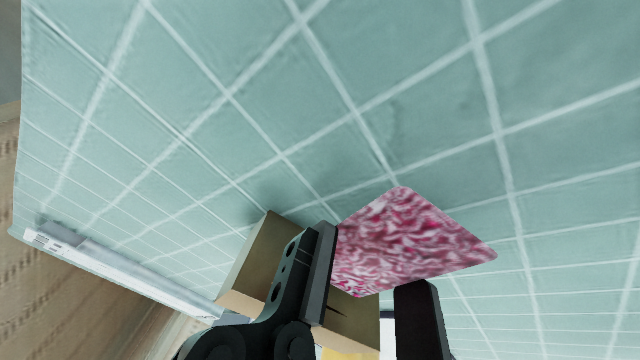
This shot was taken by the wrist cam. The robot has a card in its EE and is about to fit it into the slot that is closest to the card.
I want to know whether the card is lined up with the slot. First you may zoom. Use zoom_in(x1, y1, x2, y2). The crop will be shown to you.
zoom_in(170, 50, 480, 360)
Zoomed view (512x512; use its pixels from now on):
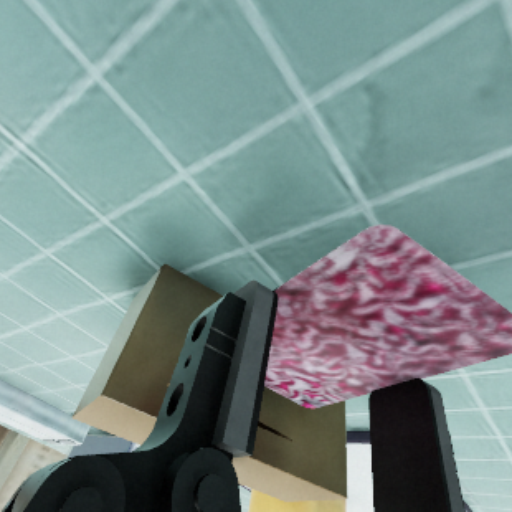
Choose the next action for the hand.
Move the card 8.1 mm down in the image and 2.1 mm closer to the camera. Then push it straight in.
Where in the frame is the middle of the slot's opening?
(233, 412)
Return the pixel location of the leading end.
(251, 379)
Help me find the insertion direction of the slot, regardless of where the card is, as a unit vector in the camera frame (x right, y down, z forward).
[-0.55, 0.55, 0.63]
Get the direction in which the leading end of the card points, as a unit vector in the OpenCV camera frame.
[-0.56, 0.54, 0.63]
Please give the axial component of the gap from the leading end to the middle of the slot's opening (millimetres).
14.2 mm
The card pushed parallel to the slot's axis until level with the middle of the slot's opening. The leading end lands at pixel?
(231, 388)
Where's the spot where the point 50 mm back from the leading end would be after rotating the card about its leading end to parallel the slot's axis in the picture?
(348, 336)
